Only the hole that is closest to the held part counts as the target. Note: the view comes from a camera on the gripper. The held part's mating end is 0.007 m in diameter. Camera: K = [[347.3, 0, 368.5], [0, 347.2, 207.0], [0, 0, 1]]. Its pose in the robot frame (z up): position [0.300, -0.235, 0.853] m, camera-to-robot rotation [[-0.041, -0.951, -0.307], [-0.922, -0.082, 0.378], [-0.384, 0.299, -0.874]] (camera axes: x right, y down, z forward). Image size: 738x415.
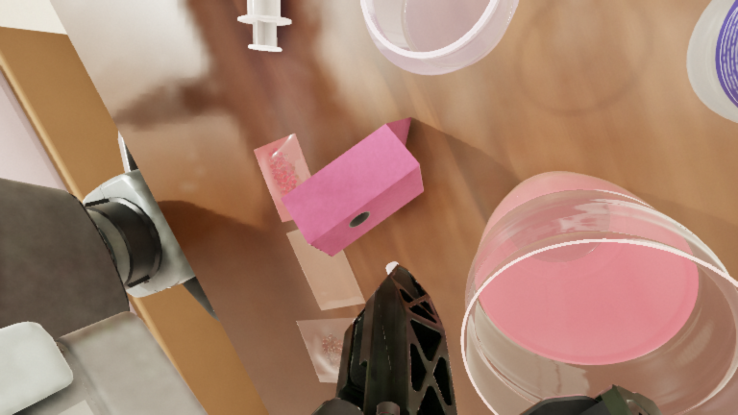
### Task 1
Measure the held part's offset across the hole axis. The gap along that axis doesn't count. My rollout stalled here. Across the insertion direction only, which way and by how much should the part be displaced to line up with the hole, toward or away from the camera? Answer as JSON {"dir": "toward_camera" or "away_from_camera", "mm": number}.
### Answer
{"dir": "toward_camera", "mm": 5.0}
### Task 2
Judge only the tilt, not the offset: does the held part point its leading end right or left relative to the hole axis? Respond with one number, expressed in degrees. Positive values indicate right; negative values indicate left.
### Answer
9
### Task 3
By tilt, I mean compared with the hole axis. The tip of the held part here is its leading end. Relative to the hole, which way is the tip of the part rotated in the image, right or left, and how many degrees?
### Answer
Right, 9 degrees
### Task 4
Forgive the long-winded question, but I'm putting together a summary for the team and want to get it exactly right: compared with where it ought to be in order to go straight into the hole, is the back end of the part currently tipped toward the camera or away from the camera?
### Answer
Toward
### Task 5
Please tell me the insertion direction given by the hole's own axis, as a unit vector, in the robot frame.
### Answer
[0.63, 0.70, -0.33]
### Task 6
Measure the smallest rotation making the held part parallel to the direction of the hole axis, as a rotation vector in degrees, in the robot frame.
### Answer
[12, -10, 0]
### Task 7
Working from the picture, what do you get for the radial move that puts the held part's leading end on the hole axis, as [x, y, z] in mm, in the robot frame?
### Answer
[2.9, -0.7, 4.0]
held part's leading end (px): (391, 264)
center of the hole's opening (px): (359, 219)
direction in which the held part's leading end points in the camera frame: [-0.36, -0.74, 0.56]
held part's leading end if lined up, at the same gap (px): (389, 263)
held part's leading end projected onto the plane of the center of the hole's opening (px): (361, 222)
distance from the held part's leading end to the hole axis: 5.0 mm
